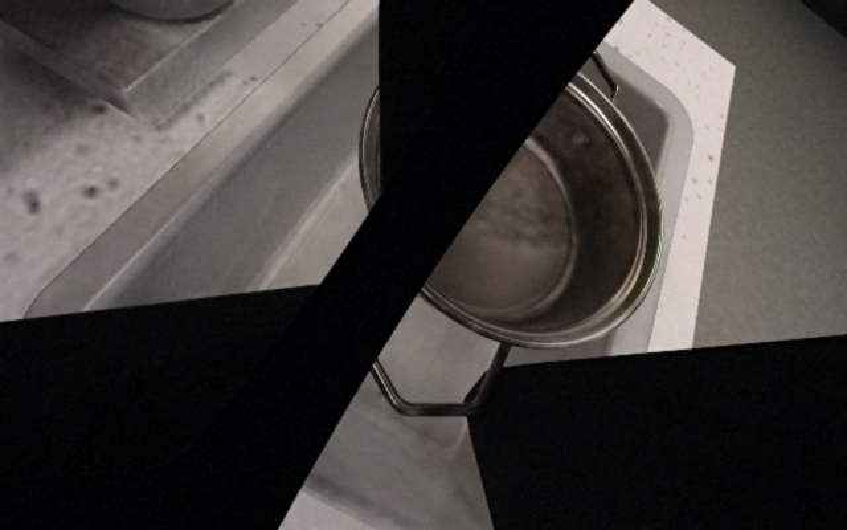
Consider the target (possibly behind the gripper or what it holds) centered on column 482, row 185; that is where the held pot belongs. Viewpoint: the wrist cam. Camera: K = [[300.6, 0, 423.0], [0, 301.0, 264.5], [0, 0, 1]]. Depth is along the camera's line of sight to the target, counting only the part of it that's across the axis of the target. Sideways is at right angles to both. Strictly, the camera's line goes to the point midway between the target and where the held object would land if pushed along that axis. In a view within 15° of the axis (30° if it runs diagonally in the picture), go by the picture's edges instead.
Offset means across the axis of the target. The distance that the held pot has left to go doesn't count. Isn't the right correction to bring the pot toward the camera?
No
